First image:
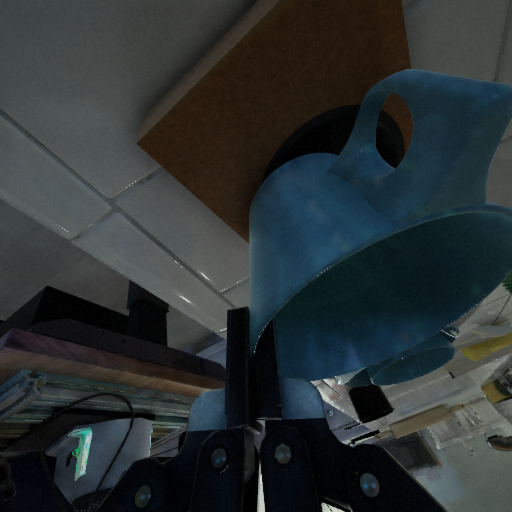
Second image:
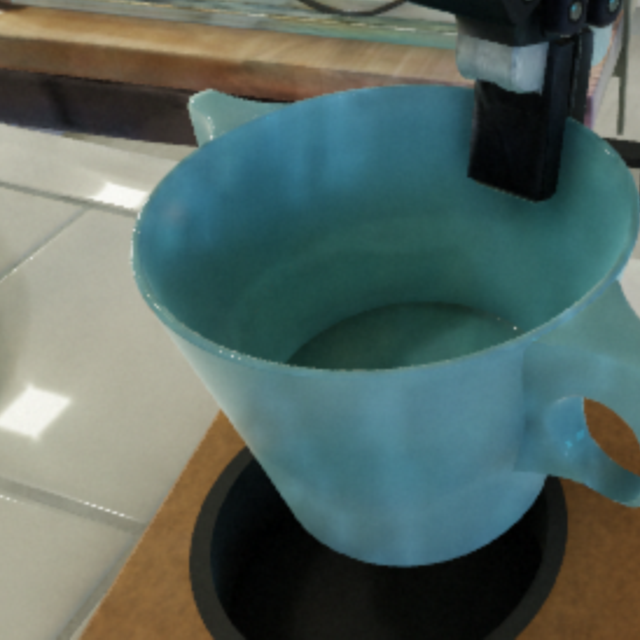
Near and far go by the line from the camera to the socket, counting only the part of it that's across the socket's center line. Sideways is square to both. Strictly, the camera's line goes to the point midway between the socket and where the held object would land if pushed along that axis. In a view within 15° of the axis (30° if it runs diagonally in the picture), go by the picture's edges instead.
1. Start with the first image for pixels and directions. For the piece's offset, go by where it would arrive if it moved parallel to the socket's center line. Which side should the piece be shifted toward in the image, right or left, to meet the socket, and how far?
Right, 17.2 mm
